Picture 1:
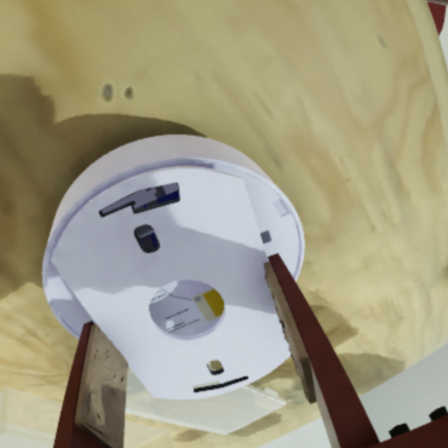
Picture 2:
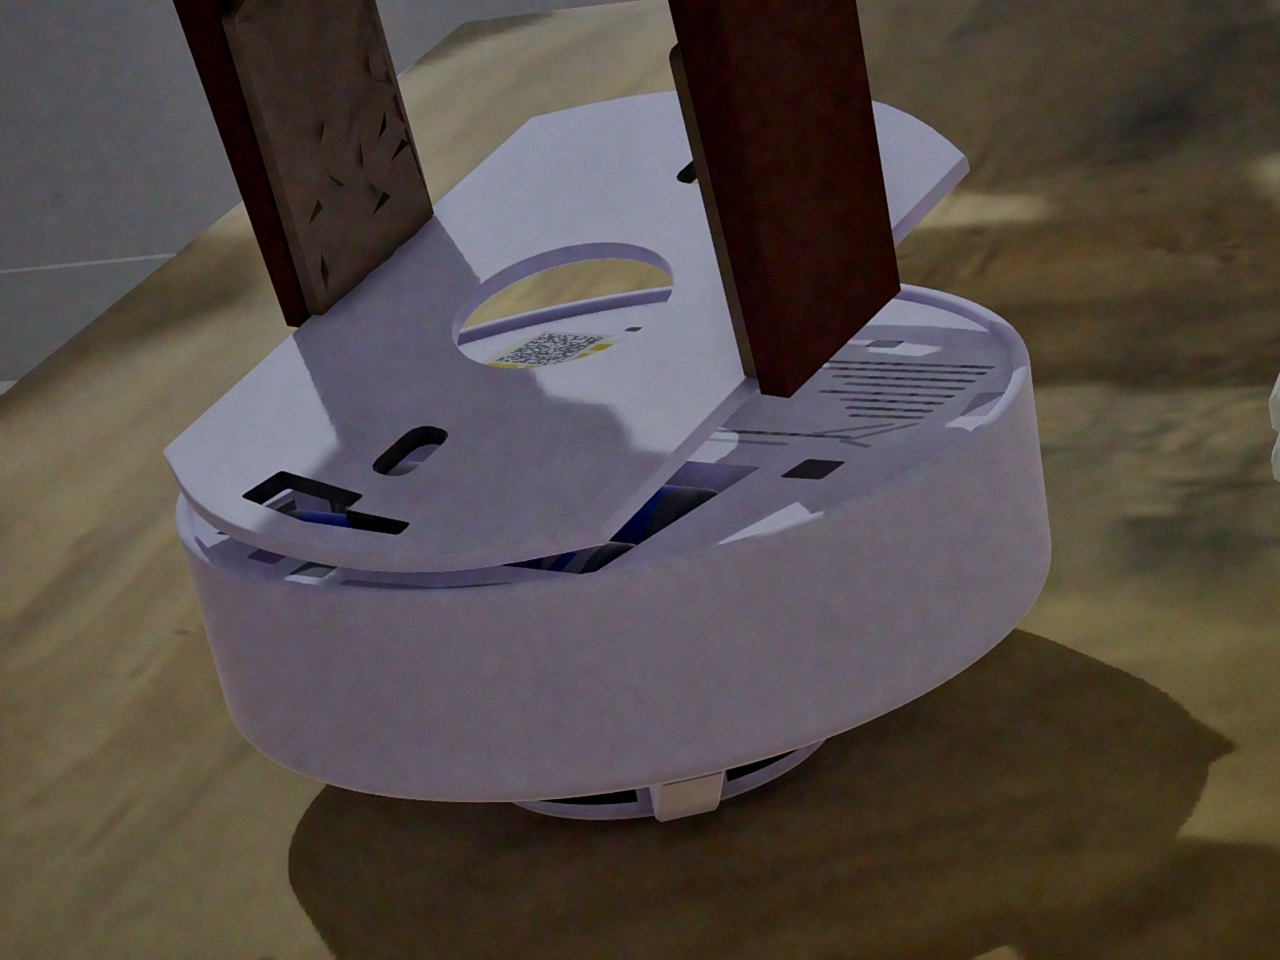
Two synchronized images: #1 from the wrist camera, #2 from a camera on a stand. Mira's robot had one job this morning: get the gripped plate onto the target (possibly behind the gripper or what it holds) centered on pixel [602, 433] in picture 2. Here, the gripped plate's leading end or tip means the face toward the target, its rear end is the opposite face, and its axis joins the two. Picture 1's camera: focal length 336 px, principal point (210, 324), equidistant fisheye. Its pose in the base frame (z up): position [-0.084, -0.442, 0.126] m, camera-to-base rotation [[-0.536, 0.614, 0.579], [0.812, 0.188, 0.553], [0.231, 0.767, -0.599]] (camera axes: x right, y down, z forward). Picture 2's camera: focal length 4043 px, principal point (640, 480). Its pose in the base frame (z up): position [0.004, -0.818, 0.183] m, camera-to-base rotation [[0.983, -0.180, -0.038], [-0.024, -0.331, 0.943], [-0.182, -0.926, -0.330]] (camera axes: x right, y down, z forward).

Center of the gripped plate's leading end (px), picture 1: (185, 308)
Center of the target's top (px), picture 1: (178, 282)
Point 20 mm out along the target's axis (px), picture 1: (189, 324)
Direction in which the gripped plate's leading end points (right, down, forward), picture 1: [-0.08, -0.66, 0.75]
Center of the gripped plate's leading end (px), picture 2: (572, 319)
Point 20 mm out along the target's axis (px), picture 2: (568, 266)
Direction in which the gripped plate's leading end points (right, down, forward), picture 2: [0.24, 0.81, 0.53]
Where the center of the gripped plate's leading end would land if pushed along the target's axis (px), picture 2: (595, 436)
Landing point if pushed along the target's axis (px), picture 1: (178, 280)
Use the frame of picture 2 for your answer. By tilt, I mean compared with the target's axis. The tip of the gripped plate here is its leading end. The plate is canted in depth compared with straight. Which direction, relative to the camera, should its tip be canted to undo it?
Toward the camera
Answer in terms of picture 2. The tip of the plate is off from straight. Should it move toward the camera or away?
toward
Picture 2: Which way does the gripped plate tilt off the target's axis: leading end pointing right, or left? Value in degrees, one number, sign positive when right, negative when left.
4.8
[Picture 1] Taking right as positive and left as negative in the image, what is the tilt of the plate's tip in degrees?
7.2°
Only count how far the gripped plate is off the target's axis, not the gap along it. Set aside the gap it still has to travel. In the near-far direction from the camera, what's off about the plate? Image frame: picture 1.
It's too near the camera.
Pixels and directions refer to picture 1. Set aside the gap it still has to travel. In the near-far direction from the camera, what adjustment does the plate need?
Move it farther from the camera.
